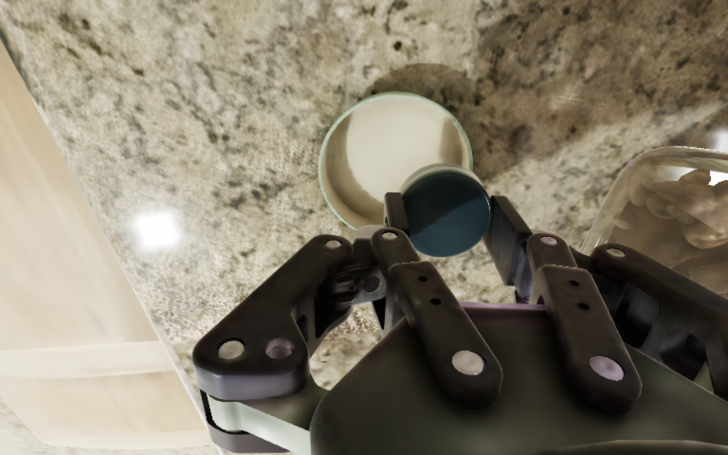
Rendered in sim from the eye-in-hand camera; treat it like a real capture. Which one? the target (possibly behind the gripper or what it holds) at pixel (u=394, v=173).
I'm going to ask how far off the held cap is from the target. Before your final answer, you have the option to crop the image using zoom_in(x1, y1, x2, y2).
zoom_in(240, 0, 680, 440)
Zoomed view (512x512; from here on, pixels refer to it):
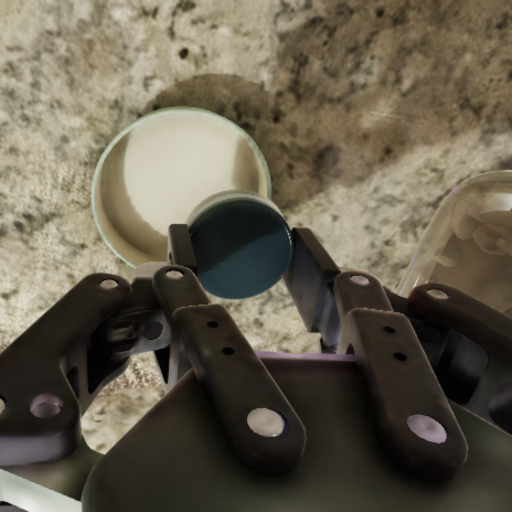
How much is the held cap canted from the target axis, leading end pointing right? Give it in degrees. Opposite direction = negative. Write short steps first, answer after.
Leading end at (233, 239)
10 mm back along its center line: (236, 250)
If it were straight, that would be at (237, 250)
The difference has a component of 0.4 px left
At about 2.79 px/mm, that's 0.4 / 2.79 = 0.1 mm
Its tail end leans asin(0.1 / 10) = 1° that way, so its leading end points right
Answer: +1
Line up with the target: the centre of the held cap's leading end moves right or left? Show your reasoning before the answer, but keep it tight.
Leading end at (233, 239), target at (180, 202)
Gap along the axis ≈ 15.2 mm
Pushed straight in, it lands at (227, 223)
Its miss has a component of 41.3 px right
Scale that way ≈ 2.46 px/mm
Offset = 41.3 / 2.46 = 16.8 mm
Answer: left
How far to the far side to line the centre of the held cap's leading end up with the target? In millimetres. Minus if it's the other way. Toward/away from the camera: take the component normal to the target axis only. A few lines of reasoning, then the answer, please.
Leading end at (233, 239), target at (180, 202)
Gap along the axis ≈ 15.2 mm
Pushed straight in, it lands at (227, 223)
Its miss has a component of 31.6 px to the far side
Scale that way ≈ 2.25 px/mm
Offset = 31.6 / 2.25 = 14.0 mm
Answer: -14.0
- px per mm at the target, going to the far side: 2.3
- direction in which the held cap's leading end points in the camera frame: [0.05, -0.47, 0.88]
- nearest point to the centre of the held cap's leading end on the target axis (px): (182, 216)
